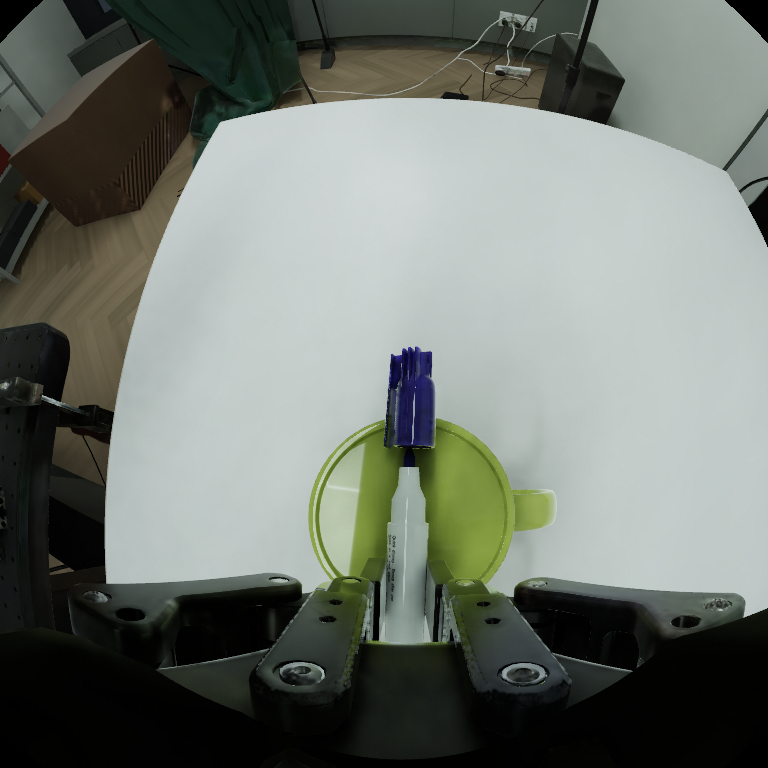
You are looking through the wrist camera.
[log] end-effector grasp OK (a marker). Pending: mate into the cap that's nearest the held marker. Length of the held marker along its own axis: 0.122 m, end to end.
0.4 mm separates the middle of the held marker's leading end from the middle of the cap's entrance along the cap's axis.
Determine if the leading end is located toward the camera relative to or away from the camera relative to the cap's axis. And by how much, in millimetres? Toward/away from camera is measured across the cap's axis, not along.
Unclear from this view: probably between 12 mm toward and 6 mm away. A closer look or another angle would help.

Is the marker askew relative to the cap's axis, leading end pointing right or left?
Left

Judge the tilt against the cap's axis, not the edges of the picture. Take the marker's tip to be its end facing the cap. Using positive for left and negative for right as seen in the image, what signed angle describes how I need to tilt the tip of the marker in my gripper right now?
-2°

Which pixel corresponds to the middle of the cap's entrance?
(414, 446)

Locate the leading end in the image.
(409, 447)

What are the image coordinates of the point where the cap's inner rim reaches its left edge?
(396, 446)

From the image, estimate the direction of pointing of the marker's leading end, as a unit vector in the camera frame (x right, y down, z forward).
[0.03, -0.96, 0.28]

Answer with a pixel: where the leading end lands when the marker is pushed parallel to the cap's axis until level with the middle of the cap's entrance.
(409, 446)
